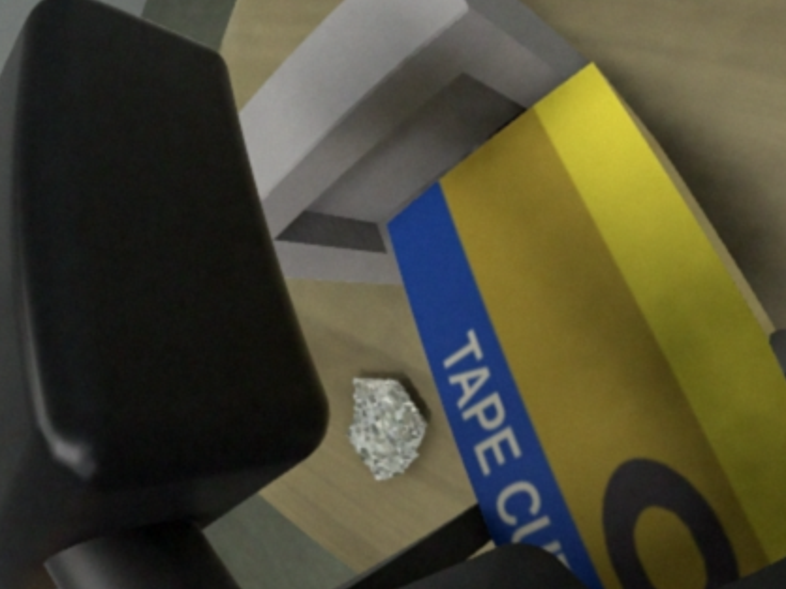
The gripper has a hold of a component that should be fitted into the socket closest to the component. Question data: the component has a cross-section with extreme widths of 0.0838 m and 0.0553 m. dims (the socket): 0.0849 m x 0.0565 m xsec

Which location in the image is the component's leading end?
(529, 180)

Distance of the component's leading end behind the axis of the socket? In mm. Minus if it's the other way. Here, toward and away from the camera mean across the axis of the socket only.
13.9

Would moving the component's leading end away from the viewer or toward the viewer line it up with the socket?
Toward

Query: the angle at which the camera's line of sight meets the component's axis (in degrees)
53°

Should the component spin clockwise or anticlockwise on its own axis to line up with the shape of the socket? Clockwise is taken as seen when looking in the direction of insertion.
Anticlockwise

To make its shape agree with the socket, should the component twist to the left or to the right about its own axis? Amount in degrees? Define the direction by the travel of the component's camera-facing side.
Left, 3°

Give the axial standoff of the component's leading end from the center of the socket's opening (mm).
10.1 mm

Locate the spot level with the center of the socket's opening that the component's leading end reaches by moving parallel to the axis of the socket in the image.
(517, 156)

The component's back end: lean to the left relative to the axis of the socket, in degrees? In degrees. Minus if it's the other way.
1

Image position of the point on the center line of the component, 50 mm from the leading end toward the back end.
(587, 301)

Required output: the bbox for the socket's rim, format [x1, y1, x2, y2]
[273, 71, 559, 253]

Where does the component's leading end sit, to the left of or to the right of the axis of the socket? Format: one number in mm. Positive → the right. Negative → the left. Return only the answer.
34.3

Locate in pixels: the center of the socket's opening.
(416, 180)

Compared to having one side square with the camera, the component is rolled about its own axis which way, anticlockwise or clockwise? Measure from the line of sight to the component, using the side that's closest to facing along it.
Anticlockwise

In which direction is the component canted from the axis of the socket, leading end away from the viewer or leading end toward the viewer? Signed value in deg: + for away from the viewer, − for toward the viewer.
13
